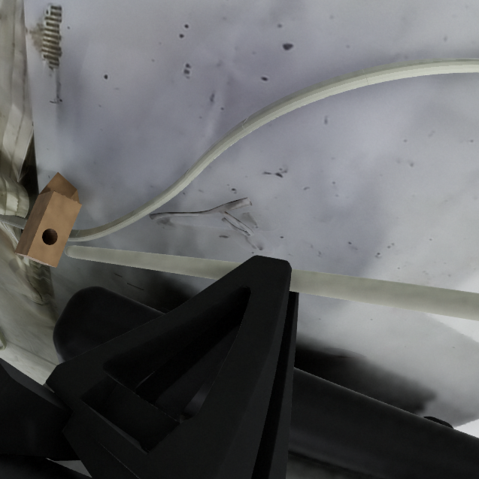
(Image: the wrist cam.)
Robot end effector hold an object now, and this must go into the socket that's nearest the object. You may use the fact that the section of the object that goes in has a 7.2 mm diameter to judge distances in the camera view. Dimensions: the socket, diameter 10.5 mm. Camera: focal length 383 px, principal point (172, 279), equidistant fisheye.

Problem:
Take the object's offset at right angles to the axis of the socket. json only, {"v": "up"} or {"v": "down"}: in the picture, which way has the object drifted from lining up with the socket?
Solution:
{"v": "down"}
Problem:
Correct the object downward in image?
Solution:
No
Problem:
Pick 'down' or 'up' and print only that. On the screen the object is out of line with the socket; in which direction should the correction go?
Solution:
up
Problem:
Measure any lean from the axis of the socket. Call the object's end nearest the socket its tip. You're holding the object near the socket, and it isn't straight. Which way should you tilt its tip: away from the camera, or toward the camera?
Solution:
away
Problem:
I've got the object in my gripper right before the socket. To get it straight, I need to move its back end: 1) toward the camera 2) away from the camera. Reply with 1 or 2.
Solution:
1
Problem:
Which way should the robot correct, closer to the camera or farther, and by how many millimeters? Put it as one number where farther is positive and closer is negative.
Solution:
-5.1 mm
